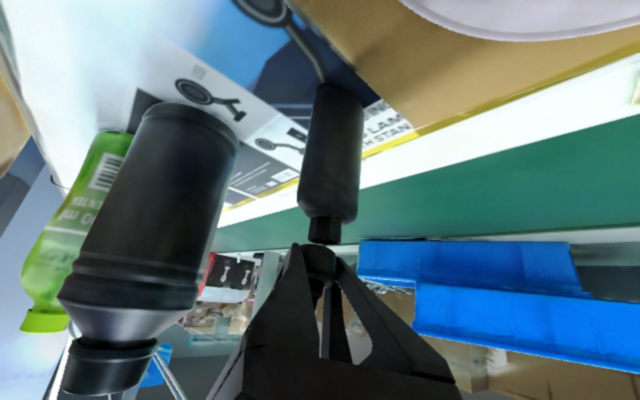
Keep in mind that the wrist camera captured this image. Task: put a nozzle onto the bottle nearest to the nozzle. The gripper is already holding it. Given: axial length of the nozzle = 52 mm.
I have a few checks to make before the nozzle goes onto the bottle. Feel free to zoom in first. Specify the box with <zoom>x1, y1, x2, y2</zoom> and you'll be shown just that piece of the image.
<zoom>270, 220, 370, 320</zoom>
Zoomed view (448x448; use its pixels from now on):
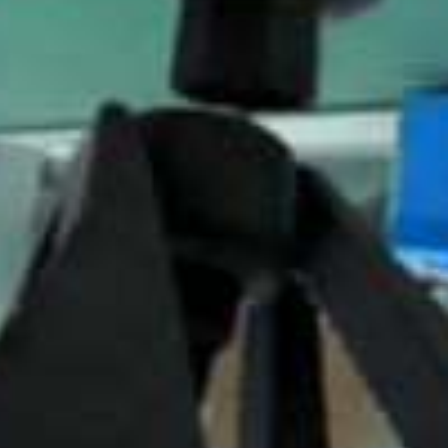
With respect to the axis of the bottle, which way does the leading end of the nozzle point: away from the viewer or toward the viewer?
away
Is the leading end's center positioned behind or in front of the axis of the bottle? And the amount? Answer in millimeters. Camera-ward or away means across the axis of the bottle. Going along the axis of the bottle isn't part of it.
Unclear from this view: somewhere between 10 mm in front and 4 mm behind. A closer look or another angle would help.
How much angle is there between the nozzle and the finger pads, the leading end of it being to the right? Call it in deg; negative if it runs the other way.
0
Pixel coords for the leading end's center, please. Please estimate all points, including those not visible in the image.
(199, 155)
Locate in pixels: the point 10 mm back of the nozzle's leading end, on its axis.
(190, 225)
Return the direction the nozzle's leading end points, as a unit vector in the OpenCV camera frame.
[0.10, -0.75, 0.65]
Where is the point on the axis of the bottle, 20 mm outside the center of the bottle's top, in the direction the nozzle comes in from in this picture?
(224, 249)
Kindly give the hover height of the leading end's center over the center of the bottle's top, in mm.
8
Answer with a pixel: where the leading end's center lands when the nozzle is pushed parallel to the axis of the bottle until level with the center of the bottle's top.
(207, 93)
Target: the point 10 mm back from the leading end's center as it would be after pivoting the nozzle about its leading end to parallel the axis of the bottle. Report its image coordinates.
(188, 232)
